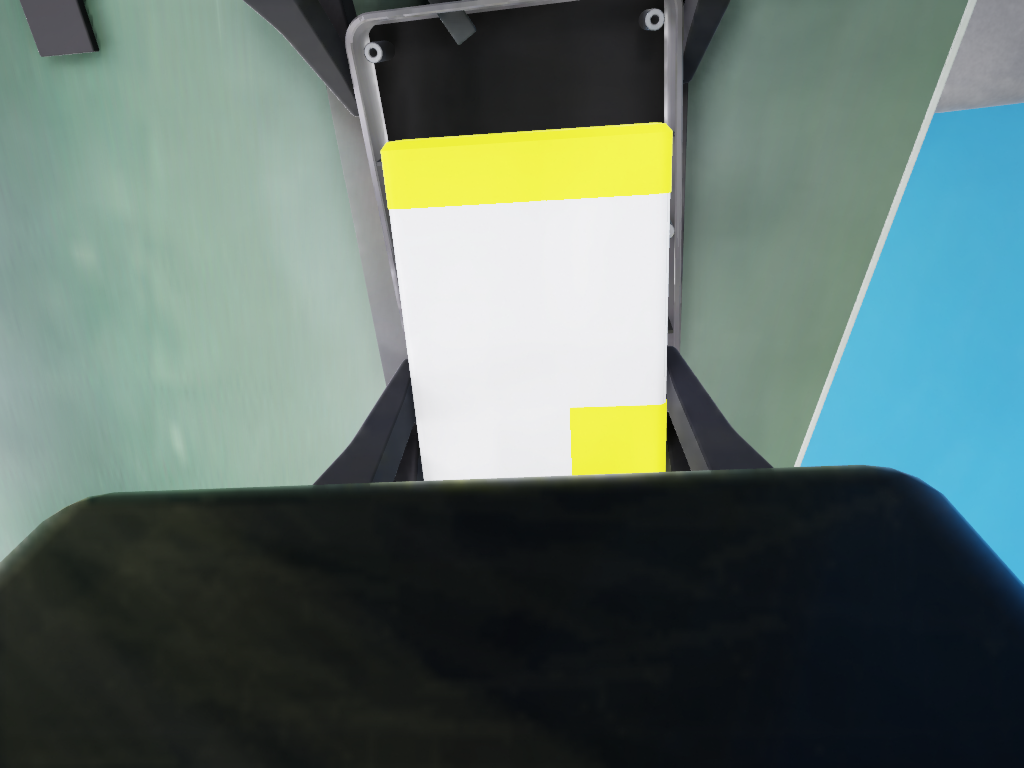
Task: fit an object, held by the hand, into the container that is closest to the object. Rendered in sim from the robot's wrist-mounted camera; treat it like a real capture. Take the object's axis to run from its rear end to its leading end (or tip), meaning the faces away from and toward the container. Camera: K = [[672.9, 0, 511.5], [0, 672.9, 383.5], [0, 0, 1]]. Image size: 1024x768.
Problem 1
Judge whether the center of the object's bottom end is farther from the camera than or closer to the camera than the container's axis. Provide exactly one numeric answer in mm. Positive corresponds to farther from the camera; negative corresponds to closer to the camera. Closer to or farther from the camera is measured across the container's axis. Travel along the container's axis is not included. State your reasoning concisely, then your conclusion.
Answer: Leading end at (539, 362), container at (539, 336)
Gap along the axis ≈ 29.0 mm
Pushed straight in, it lands at (543, 316)
Its miss has a component of 20.3 px closer to the camera
Scale that way ≈ 3.24 px/mm
Offset = 20.3 / 3.24 = 6.3 mm
So: -6.3

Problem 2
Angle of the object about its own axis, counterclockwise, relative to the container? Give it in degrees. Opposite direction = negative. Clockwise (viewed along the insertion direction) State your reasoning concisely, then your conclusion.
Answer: Across its leading end, its midline runs from (426, 366) to (656, 357)
Matched to the container, that would run from (427, 370) to (656, 354)
So it's rolled about 2° clockwise
So: -2

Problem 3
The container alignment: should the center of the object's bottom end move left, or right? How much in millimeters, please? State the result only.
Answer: 0.5 mm left

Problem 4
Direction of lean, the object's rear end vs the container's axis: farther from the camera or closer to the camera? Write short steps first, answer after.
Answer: If it were straight, the object would be seen about 26° from end-on
It's seen about 20° from end-on
Its rear end leans 26 - 20 = 6° closer to the camera, so its leading end points farther from the camera
So: closer
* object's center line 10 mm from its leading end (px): (538, 377)
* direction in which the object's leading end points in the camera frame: [0.07, -0.37, 0.93]
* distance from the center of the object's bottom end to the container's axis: 6.3 mm
